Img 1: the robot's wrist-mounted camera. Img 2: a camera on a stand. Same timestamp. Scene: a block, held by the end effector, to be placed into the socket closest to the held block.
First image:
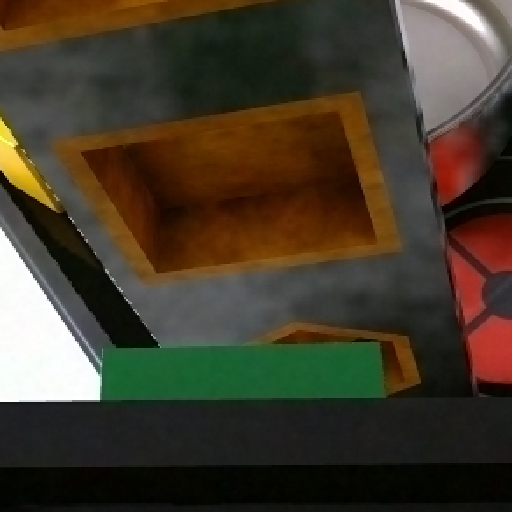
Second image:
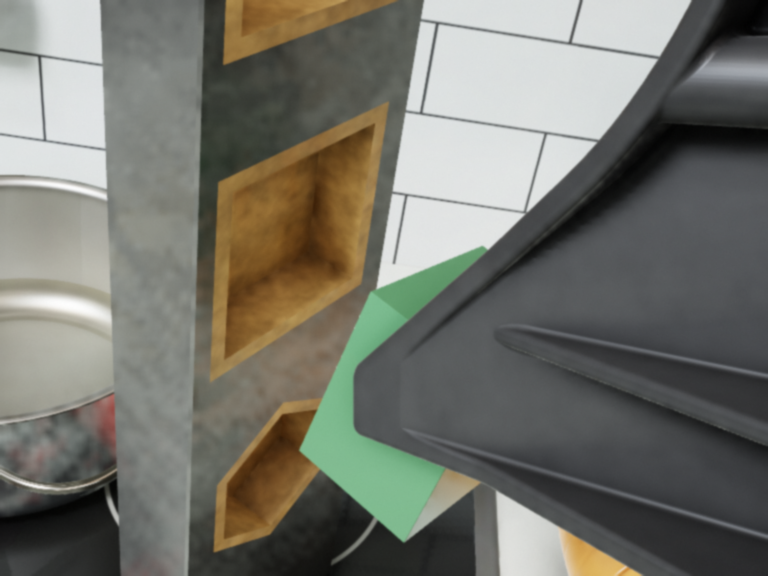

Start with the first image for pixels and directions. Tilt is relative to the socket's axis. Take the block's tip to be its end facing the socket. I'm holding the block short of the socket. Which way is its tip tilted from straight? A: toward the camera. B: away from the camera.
A
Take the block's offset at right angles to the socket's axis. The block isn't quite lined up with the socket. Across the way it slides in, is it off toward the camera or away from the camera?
away
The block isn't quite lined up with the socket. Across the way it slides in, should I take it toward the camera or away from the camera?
toward
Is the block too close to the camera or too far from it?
Too far
